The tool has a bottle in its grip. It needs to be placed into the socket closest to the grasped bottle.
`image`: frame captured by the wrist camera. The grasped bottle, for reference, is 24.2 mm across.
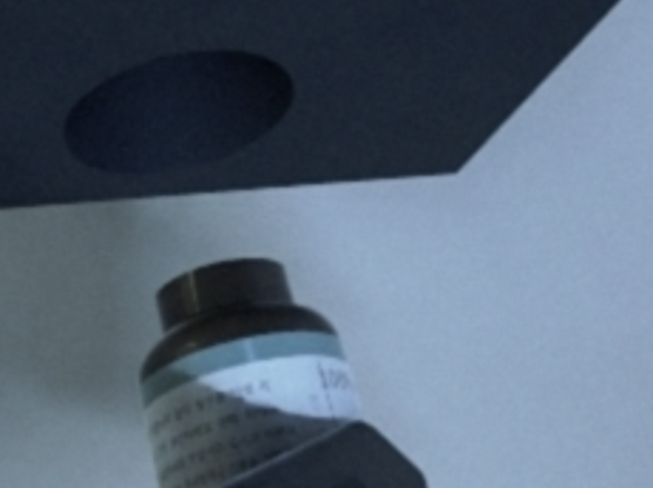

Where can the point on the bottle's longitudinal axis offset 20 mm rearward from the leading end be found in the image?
(260, 448)
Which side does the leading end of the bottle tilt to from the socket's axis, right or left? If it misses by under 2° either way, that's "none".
none
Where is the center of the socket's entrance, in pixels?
(179, 117)
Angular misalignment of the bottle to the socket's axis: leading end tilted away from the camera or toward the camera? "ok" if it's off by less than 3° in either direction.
ok
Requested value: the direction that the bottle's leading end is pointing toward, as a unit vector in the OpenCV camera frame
[-0.22, -0.91, 0.36]
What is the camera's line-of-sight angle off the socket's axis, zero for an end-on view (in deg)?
62°
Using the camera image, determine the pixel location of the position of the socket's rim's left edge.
(64, 145)
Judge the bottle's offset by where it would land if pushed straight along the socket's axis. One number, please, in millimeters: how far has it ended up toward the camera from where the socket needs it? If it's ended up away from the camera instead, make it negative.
-1.9 mm
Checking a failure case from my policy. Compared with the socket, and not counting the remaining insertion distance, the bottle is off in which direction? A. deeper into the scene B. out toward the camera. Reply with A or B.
A
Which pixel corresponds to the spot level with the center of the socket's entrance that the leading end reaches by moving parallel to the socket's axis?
(179, 124)
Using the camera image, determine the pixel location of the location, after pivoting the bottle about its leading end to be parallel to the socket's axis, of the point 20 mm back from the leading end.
(261, 448)
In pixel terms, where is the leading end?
(220, 287)
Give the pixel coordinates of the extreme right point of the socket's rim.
(293, 88)
